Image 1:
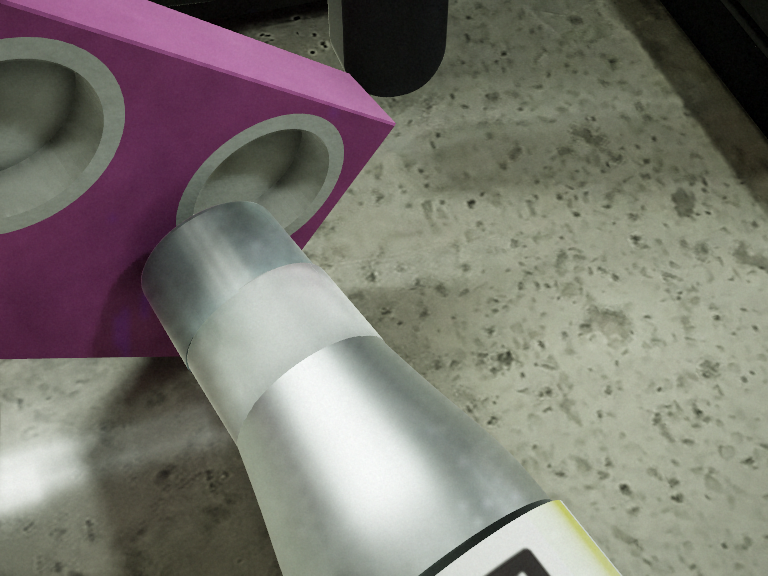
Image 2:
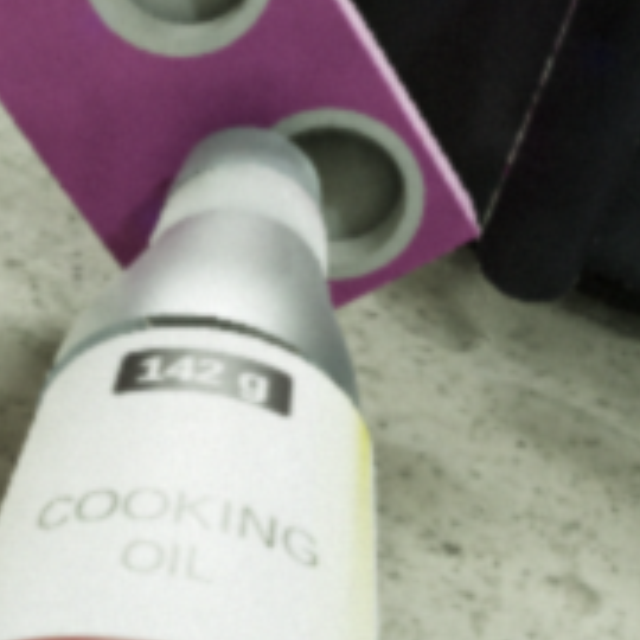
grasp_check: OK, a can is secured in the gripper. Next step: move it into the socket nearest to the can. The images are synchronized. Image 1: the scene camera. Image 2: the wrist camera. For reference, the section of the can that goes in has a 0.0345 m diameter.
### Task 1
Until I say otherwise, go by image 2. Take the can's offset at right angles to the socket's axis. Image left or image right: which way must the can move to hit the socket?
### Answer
Image right
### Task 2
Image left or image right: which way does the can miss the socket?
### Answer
Image left
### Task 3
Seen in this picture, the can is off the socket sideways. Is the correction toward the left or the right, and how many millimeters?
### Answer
Toward the right, 19.4 mm
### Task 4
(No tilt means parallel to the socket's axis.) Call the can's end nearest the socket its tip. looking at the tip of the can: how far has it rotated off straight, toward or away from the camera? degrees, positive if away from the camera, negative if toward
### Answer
-3°
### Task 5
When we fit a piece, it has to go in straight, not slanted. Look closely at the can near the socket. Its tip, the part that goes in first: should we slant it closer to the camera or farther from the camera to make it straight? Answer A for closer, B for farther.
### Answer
B
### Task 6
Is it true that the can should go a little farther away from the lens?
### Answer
Yes
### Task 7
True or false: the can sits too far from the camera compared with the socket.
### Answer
False
